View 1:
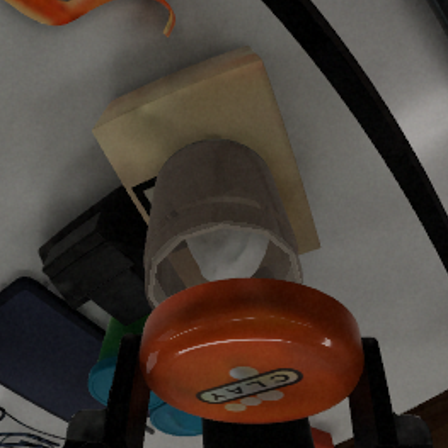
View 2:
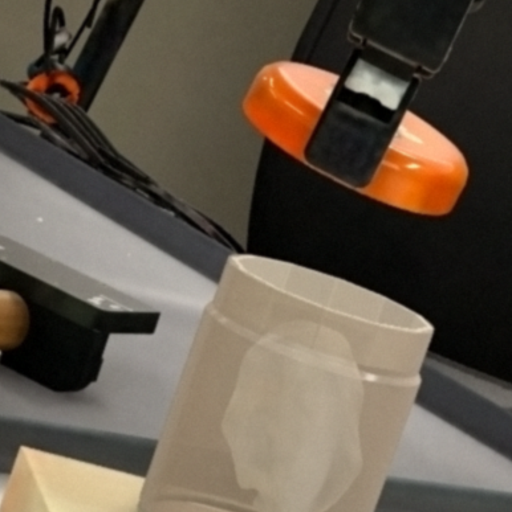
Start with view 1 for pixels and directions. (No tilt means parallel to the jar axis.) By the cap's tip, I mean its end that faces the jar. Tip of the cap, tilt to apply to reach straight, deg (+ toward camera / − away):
-8°
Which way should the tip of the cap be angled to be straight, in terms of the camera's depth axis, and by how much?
Away from the camera, 8°
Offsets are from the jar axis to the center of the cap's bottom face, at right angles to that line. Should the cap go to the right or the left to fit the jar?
It should go to the left.
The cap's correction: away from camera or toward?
Away from the camera.
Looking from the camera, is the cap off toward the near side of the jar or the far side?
Near side
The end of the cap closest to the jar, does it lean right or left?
It leans right.
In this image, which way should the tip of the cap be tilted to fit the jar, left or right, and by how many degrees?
Left, 8 degrees
